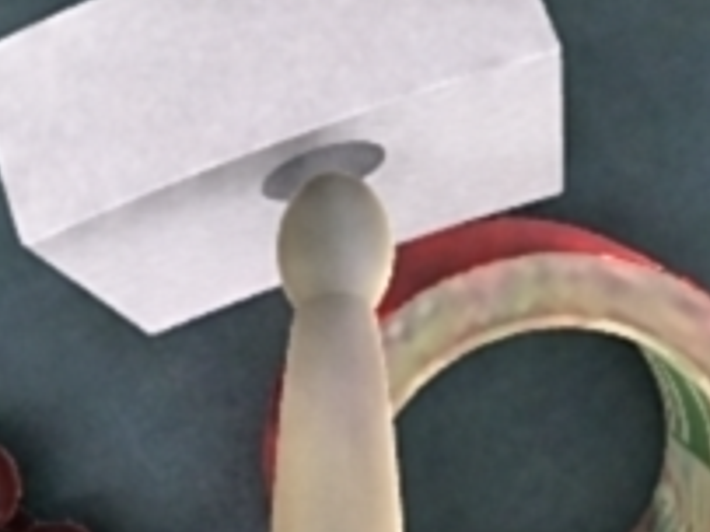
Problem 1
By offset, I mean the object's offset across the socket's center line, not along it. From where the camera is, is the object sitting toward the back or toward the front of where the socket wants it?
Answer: front

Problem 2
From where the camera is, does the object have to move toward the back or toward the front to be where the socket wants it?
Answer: back

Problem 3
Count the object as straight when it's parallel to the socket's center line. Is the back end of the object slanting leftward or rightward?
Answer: It slants leftward.

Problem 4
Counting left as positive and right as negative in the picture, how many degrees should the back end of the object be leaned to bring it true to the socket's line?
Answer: -16°

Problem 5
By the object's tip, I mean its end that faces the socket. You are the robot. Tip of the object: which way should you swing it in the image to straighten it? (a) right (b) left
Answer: b

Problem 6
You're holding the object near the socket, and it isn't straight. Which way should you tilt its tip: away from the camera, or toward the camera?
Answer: toward
